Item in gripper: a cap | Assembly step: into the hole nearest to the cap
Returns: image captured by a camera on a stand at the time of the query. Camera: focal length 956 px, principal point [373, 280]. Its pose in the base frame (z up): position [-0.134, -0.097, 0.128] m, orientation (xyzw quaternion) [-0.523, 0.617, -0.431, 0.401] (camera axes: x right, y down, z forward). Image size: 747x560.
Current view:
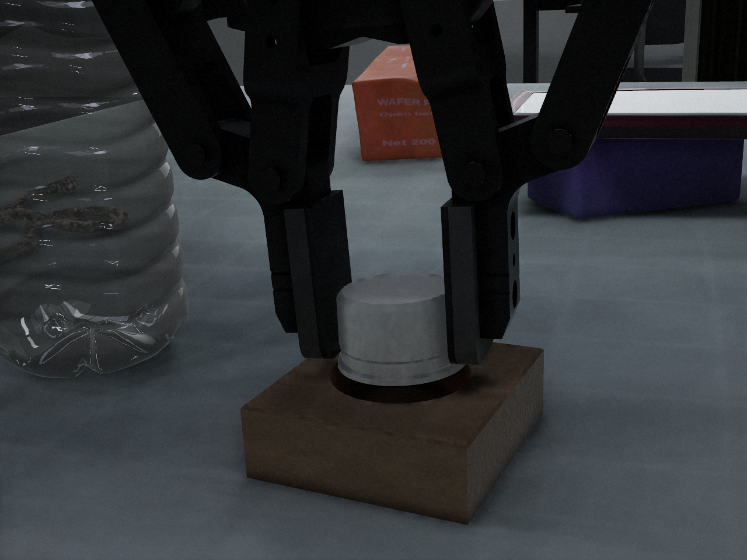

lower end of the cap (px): [402, 360]
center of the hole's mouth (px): [400, 372]
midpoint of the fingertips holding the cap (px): [397, 323]
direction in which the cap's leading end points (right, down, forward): [0.08, 0.96, 0.28]
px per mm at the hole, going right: 4.1
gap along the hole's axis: 2.5 mm
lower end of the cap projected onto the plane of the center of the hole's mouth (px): [402, 370]
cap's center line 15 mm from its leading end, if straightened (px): [400, 302]
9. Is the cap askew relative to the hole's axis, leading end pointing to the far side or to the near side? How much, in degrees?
near side, 1°
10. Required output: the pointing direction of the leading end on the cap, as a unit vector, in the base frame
[-0.03, -0.03, -1.00]
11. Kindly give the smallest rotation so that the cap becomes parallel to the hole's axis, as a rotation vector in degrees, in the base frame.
[2, -2, 0]
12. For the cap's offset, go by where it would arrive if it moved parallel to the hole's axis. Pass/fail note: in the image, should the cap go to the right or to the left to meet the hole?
To the left
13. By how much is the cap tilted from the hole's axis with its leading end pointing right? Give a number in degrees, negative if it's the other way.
2
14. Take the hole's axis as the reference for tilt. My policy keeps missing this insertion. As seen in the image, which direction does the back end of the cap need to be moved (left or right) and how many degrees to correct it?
Right, 2 degrees
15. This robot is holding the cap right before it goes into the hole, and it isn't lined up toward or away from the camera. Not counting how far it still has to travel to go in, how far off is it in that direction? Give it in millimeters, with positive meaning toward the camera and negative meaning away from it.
-1.5 mm
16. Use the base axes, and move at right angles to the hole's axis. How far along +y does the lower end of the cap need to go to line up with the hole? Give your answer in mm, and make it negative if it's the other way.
0.8
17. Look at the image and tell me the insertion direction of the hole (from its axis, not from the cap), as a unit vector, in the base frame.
[0.00, 0.00, -1.00]
